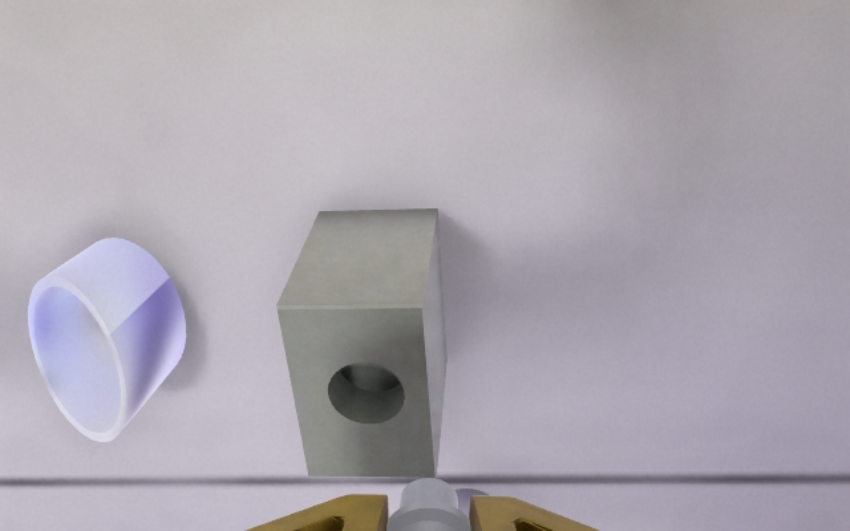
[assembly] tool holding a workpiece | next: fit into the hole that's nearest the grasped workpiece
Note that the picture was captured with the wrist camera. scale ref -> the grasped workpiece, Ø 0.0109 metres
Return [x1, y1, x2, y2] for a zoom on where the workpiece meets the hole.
[240, 211, 560, 531]
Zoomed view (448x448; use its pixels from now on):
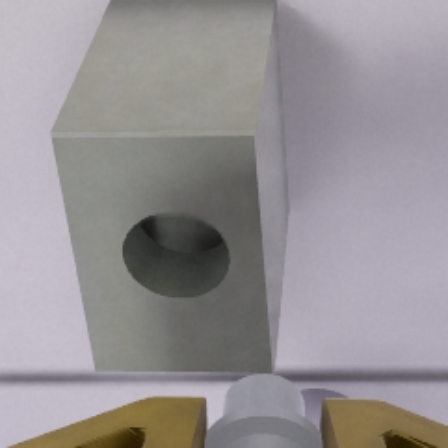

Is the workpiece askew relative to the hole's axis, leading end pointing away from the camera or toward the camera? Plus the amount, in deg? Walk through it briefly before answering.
If it were straight, the workpiece would be seen about 47° from end-on
It's seen about 43° from end-on
Its back end leans 47 - 43 = 4° toward the camera, so its leading end points away from the camera
=> 4 degrees away

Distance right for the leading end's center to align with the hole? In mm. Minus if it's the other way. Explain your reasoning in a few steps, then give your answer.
Leading end at (263, 405), hole at (176, 256)
Gap along the axis ≈ 20.1 mm
Pushed straight in, it lands at (277, 263)
Its miss has a component of 101.4 px right
Scale that way ≈ 9.27 px/mm
Offset = 101.4 / 9.27 = 10.9 mm
=> -10.9

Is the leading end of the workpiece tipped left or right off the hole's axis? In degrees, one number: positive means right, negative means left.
-3
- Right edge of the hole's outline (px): (229, 265)
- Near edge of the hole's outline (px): (181, 213)
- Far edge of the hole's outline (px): (170, 297)
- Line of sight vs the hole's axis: 40 degrees
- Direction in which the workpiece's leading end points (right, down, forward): [0.01, -0.44, 0.90]
